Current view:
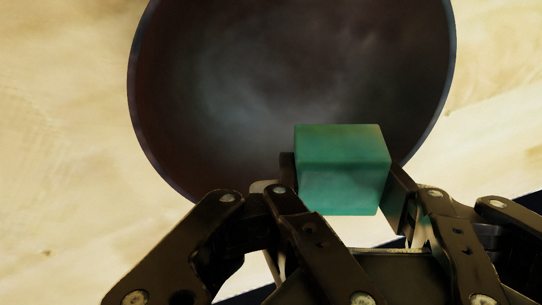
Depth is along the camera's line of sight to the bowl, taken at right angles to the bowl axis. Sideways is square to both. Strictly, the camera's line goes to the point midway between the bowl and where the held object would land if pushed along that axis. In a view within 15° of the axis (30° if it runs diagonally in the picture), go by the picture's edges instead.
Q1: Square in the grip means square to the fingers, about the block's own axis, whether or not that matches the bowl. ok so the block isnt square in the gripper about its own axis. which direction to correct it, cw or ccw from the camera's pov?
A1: cw
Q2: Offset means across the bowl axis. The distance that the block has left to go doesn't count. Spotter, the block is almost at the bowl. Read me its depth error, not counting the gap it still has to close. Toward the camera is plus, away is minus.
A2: -20.4 mm
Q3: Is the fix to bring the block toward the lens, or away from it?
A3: Toward the lens, 20.4 mm.
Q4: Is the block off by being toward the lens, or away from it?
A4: Away from the lens, 20.4 mm.
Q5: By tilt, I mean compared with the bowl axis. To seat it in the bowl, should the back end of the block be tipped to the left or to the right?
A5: right
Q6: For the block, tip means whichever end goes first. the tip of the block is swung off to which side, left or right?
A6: right
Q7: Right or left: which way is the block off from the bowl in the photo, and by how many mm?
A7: Right, 1.3 mm
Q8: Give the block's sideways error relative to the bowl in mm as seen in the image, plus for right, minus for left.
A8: +1.3 mm
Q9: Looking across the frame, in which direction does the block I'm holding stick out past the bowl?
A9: To the right.
